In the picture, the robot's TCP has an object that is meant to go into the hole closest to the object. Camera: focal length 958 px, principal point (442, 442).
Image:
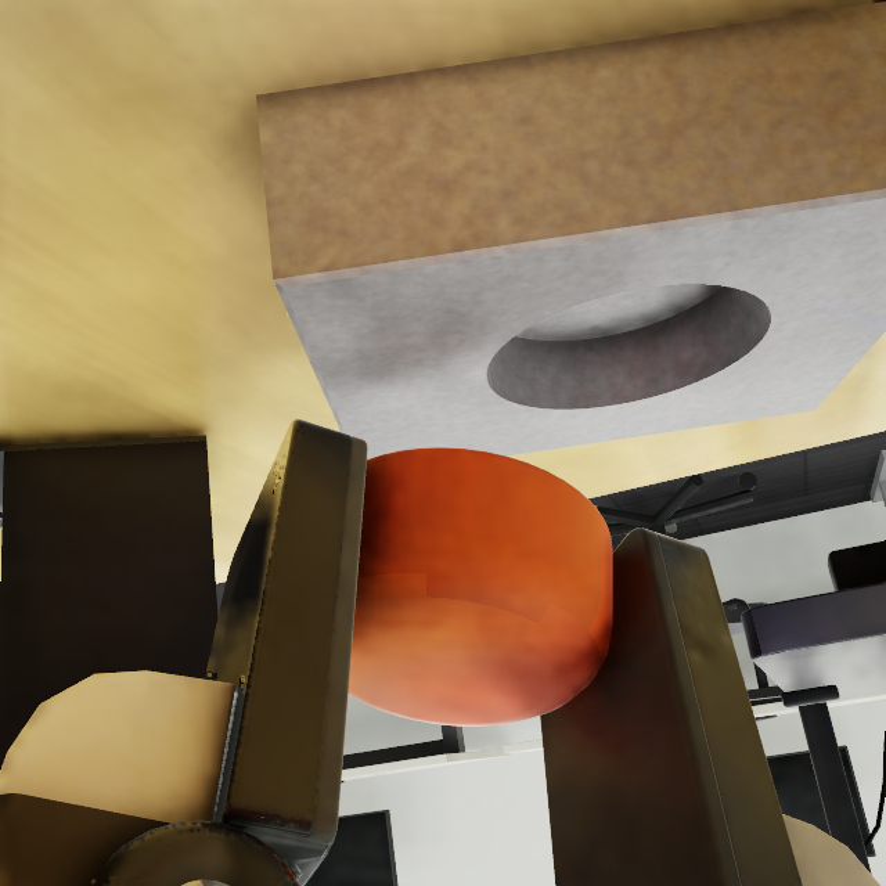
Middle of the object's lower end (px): (460, 537)
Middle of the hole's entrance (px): (626, 355)
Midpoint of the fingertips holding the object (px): (459, 550)
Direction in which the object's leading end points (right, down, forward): [0.11, -0.77, 0.62]
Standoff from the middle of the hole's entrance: 19 mm
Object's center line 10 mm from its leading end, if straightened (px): (475, 639)
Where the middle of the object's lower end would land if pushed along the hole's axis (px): (434, 363)
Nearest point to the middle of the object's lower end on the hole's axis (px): (662, 519)
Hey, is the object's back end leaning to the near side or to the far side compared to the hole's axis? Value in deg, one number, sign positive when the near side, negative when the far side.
21.9
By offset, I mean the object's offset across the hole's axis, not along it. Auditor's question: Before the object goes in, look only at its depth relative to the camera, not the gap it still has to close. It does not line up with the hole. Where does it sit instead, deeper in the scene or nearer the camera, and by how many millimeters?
Nearer the camera, 8 mm
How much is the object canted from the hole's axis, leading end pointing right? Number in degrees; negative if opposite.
10.5
